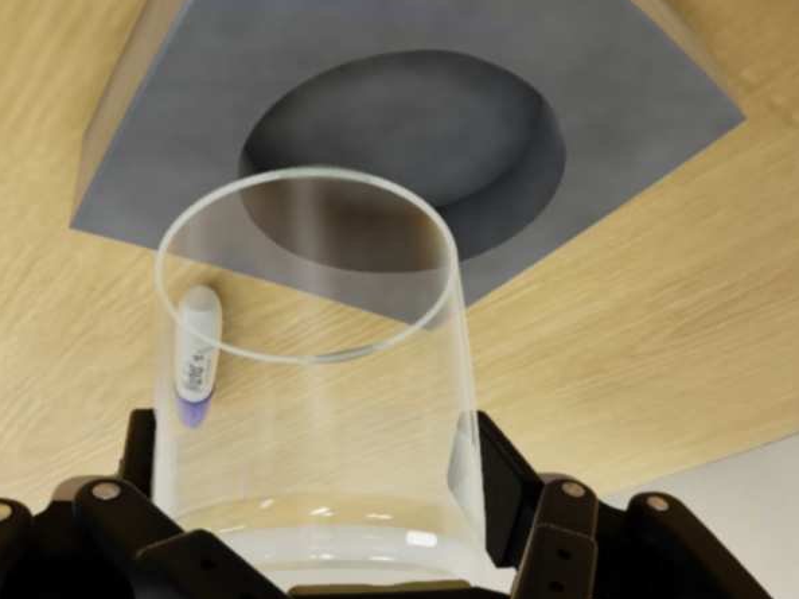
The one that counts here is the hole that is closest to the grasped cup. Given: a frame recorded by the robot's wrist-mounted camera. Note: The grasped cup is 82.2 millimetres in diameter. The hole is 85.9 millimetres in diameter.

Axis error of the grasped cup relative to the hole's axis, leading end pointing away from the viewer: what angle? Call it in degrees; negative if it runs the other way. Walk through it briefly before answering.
If it were straight, the grasped cup would be seen about 57° from end-on
It's seen about 51° from end-on
Its rear end leans 57 - 51 = 6° toward the viewer, so its leading end points away from the viewer
Answer: 6

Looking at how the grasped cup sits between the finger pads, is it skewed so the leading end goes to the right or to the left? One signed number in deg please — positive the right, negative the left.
2

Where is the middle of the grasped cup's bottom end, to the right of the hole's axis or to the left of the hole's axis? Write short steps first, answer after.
Leading end at (308, 276), hole at (406, 181)
Gap along the axis ≈ 13.7 mm
Pushed straight in, it lands at (305, 235)
Its miss has a component of 107.3 px to the left
Scale that way ≈ 3.7 px/mm
Offset = 107.3 / 3.7 = 29.0 mm
Answer: Left

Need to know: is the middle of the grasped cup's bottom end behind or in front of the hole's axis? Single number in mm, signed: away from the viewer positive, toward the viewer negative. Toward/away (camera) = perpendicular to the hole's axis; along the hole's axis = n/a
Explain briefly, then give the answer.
Leading end at (308, 276), hole at (406, 181)
Gap along the axis ≈ 13.7 mm
Pushed straight in, it lands at (305, 235)
Its miss has a component of 43.2 px away from the viewer
Scale that way ≈ 2.29 px/mm
Offset = 43.2 / 2.29 = 18.9 mm
Answer: 18.9

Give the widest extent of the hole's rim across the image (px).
329 px

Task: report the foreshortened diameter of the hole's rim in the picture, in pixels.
220 px

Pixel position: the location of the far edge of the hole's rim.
(408, 272)

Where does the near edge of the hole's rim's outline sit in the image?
(399, 50)

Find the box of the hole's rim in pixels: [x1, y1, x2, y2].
[237, 49, 565, 273]

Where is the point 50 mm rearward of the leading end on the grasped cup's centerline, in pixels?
(317, 445)

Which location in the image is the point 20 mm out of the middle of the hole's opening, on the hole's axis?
(418, 245)

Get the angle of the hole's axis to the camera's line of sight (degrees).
50 degrees

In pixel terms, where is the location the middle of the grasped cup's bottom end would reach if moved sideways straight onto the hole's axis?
(414, 224)

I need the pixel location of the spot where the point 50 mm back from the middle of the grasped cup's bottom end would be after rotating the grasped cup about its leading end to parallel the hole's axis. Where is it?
(316, 453)
